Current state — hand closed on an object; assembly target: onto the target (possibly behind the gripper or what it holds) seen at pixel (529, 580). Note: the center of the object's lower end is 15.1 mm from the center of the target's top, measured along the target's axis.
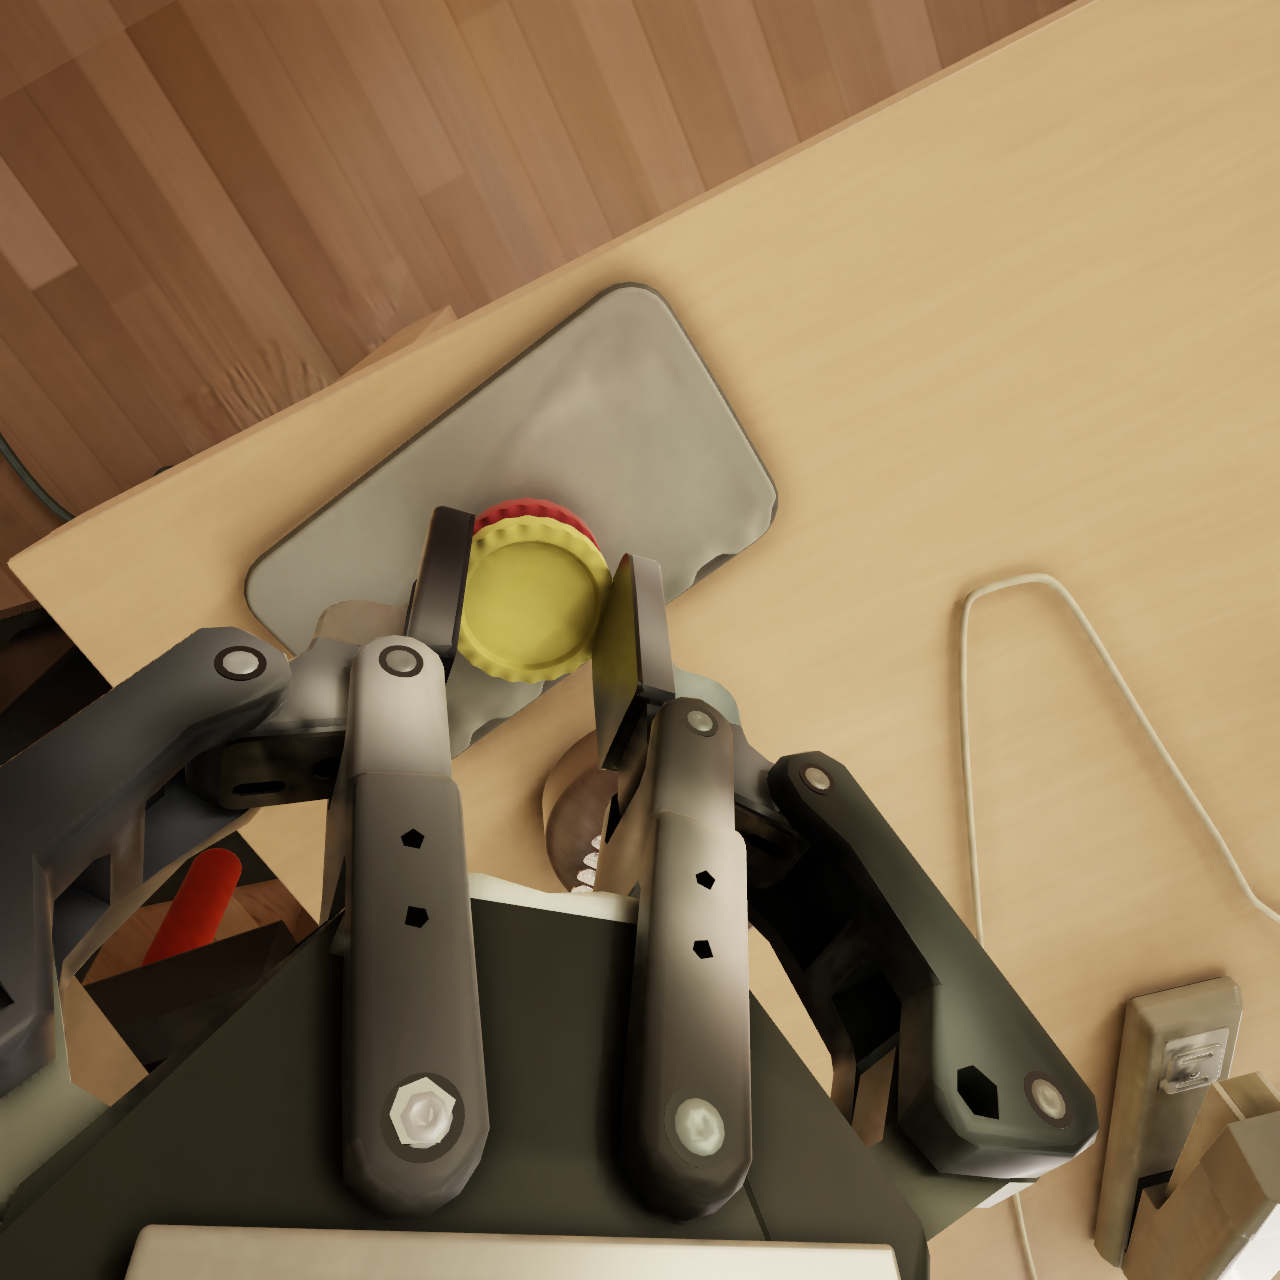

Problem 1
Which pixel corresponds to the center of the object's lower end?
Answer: [529, 595]
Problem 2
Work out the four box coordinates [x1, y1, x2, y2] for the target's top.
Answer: [450, 505, 605, 651]
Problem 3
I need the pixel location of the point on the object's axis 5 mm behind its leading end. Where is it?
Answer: [530, 605]
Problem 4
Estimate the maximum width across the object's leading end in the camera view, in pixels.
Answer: 169 px
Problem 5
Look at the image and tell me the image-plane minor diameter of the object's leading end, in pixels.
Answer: 155 px
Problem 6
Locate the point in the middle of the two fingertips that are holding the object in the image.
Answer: [537, 571]
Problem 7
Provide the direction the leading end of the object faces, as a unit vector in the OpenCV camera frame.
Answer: [-0.17, -0.42, 0.89]
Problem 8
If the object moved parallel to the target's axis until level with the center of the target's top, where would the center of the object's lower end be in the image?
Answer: [526, 569]
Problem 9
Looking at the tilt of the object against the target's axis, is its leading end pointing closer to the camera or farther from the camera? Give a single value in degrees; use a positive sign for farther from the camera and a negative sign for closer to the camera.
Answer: -1.6
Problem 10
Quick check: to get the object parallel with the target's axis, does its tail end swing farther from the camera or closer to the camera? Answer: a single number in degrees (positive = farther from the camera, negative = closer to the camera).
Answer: -1.6
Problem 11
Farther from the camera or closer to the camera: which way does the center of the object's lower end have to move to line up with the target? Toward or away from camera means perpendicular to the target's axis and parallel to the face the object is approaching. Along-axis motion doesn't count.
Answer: farther
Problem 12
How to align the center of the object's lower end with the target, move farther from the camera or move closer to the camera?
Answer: farther
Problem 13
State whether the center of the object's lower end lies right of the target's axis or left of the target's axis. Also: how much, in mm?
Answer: left, 0.3 mm
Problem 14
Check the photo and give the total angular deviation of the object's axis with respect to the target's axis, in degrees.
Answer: 1.8 degrees
